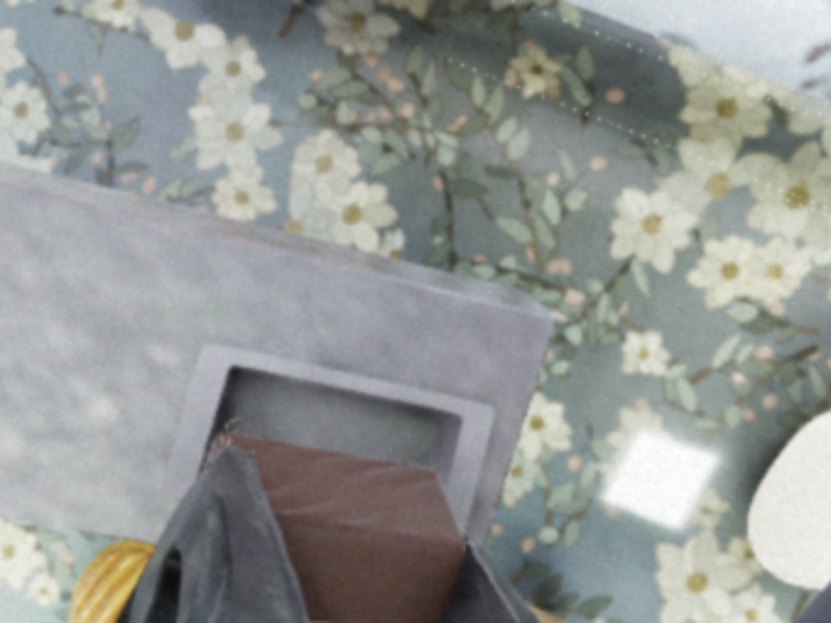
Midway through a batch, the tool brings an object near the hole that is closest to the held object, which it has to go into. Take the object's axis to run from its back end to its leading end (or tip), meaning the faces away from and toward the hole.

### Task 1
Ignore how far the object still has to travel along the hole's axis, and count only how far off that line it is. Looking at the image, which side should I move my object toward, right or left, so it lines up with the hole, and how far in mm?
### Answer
Right, 4.8 mm
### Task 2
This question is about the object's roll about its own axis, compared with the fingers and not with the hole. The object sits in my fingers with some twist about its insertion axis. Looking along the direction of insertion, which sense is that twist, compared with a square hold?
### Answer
Counterclockwise
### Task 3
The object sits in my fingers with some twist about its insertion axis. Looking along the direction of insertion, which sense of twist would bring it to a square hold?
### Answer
Clockwise
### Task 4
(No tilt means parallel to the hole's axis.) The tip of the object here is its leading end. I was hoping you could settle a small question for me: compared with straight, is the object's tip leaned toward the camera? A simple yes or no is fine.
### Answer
Yes
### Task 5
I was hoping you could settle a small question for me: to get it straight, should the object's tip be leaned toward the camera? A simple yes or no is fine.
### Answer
No
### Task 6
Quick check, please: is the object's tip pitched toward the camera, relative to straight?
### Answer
Yes
